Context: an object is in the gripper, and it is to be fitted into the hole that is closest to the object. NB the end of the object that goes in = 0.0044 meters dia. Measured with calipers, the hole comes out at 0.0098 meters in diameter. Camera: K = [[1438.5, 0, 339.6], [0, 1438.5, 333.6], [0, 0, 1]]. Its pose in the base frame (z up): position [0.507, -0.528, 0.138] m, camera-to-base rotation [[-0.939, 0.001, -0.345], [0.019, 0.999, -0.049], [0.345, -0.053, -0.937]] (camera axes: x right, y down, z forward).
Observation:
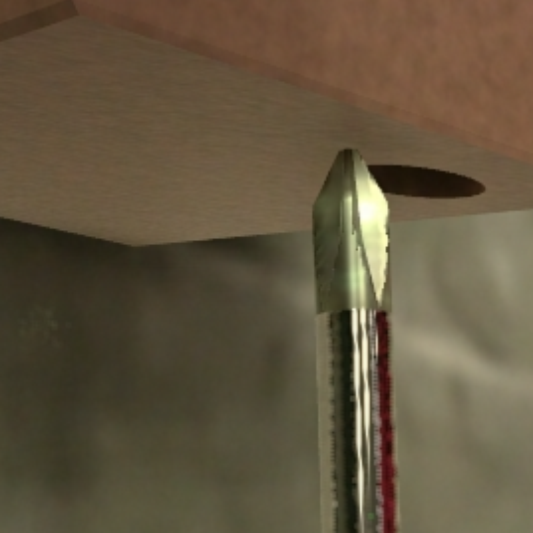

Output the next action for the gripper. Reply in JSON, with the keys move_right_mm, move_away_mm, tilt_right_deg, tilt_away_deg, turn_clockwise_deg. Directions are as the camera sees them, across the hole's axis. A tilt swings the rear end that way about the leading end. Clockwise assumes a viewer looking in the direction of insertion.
{"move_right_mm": 4.2, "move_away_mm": 12.2, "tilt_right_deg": -8, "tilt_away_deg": 3, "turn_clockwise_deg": 0}
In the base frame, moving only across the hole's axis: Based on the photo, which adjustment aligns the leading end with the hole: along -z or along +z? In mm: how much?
-z, 10 mm
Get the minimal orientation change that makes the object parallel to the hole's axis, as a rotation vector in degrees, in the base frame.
[-6, 1, -6]
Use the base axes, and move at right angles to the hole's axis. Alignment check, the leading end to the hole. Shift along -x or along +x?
-x
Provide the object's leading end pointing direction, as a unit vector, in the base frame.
[-0.02, -0.99, -0.10]
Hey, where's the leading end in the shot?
x=348, y=150
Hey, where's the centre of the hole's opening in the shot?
x=412, y=182
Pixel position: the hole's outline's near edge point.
x=415, y=166
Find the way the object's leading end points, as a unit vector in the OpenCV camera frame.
[-0.03, -0.99, 0.16]
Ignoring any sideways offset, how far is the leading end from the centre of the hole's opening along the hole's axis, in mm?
1 mm
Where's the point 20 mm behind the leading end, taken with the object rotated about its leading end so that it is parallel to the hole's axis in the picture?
x=309, y=494
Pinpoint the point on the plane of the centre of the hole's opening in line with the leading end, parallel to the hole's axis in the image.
x=350, y=131
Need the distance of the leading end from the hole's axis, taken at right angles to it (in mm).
13 mm
